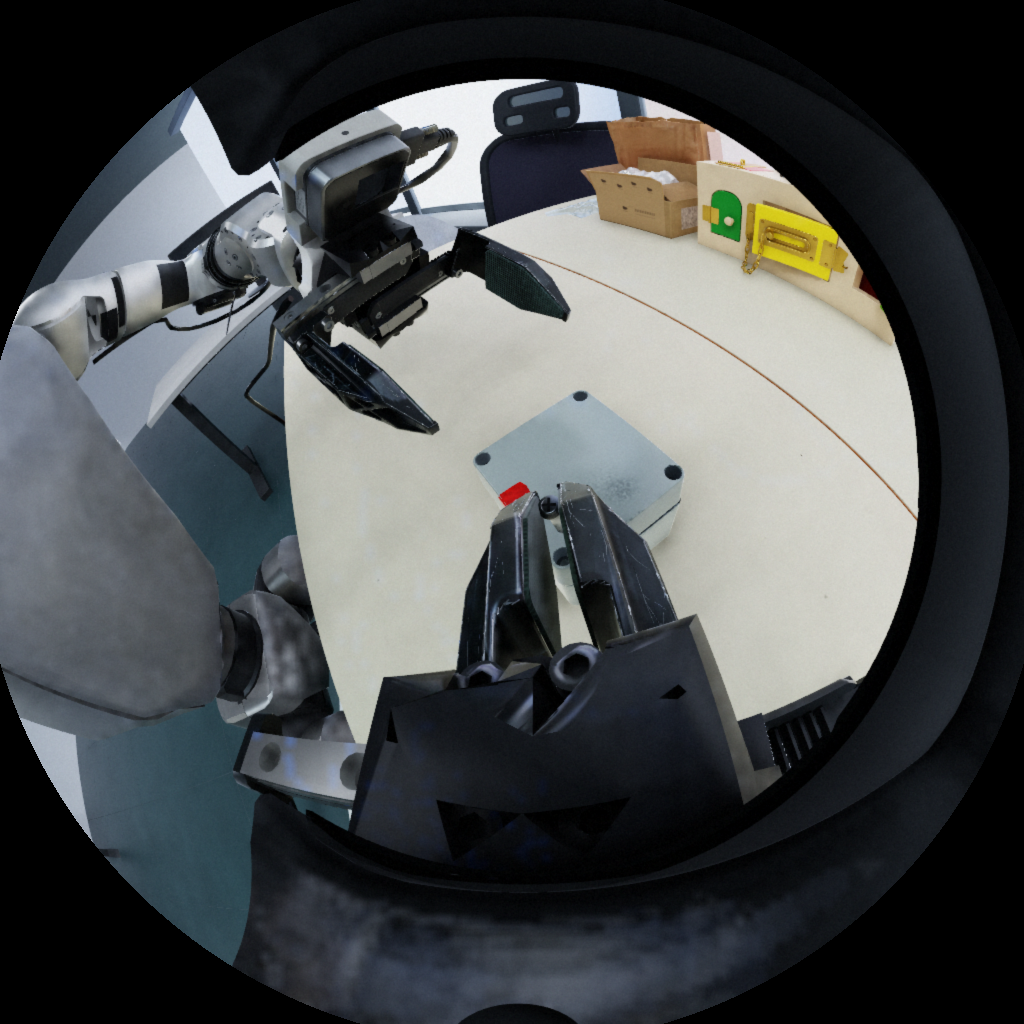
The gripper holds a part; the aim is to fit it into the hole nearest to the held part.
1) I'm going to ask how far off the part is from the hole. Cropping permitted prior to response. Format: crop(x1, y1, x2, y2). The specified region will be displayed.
crop(520, 440, 660, 580)
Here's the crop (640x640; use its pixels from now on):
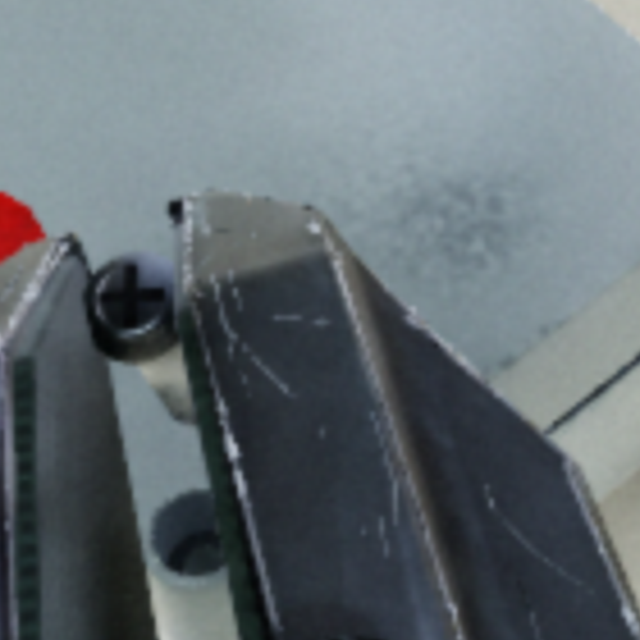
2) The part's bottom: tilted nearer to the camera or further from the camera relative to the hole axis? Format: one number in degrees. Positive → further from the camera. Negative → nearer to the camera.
9
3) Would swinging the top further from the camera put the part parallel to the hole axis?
yes
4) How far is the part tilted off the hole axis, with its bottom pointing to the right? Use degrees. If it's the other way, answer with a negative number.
6
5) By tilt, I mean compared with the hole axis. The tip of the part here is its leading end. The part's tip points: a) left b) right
b
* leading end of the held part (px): (196, 403)
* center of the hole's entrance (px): (196, 531)
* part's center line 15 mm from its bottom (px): (158, 341)
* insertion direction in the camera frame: [0.24, 0.49, 0.84]
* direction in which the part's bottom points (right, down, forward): [0.30, 0.32, 0.90]
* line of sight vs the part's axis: 19°
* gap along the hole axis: 26 mm
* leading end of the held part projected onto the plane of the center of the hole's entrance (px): (230, 533)
